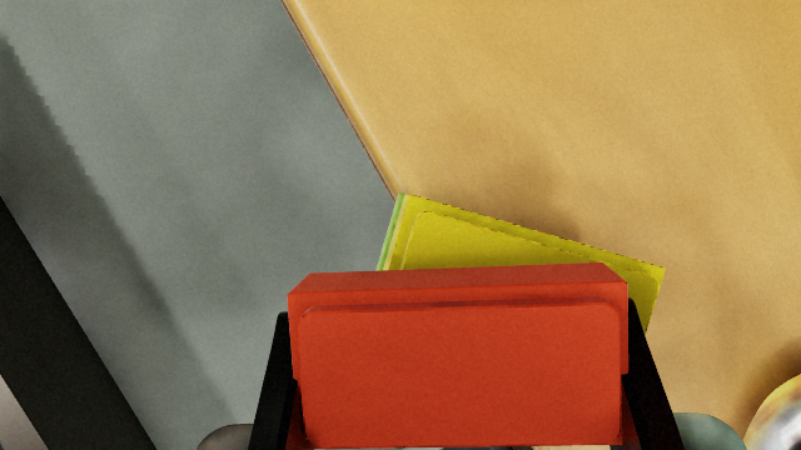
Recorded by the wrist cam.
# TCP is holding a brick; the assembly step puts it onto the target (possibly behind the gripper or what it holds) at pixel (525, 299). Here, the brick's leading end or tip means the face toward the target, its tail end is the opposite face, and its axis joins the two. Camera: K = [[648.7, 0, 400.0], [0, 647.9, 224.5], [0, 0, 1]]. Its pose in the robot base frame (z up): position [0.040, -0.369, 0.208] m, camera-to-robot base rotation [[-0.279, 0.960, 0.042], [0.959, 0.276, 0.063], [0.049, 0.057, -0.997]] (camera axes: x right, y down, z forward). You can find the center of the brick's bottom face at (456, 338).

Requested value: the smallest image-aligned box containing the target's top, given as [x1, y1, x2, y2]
[385, 207, 663, 388]
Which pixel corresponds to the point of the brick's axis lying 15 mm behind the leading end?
(456, 361)
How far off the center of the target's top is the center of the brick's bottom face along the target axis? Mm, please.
5.7 mm
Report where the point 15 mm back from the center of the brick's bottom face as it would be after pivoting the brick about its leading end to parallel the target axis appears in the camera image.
(466, 356)
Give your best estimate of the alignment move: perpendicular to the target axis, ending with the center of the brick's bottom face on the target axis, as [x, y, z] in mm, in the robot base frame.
[-11.8, 13.9, 0.0]
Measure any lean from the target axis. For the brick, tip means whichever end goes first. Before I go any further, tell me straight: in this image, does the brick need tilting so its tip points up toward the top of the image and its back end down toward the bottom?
No
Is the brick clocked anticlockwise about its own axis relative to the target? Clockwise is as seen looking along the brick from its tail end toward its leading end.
yes
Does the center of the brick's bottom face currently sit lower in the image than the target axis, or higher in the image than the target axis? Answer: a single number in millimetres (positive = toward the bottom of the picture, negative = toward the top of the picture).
7.5
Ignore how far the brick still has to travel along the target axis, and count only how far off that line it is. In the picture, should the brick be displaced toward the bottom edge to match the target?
No
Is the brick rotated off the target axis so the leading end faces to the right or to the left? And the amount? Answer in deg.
right, 7°
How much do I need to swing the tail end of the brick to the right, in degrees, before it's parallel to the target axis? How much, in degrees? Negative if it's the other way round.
7
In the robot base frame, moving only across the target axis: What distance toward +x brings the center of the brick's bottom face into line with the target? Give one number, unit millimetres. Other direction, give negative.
-11.8
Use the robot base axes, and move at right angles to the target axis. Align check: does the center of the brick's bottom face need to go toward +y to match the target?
yes
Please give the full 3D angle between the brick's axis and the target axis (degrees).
9°
